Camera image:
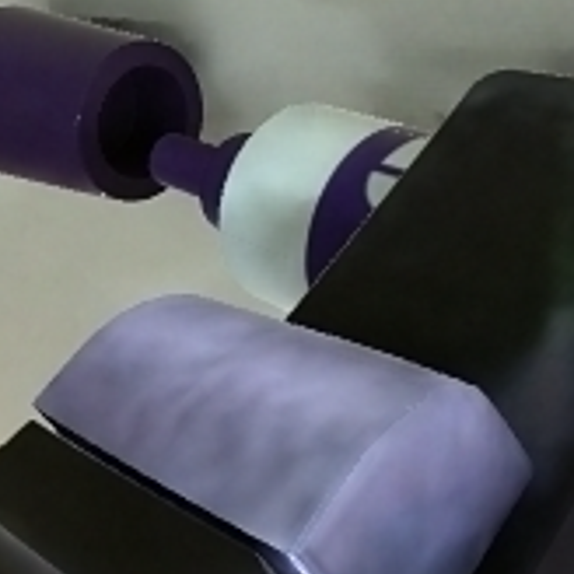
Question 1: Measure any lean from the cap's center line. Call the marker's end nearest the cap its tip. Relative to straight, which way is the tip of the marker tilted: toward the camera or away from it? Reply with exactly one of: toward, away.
away

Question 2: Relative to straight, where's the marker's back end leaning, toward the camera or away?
It's leaning toward the camera.

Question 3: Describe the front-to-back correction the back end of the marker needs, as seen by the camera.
Leaning away from the camera

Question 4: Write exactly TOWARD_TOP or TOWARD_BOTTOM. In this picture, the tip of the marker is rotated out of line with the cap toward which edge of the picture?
TOWARD_TOP

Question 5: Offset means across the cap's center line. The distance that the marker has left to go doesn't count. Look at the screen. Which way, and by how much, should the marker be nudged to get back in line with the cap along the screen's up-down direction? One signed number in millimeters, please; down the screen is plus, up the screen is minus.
-2.6 mm
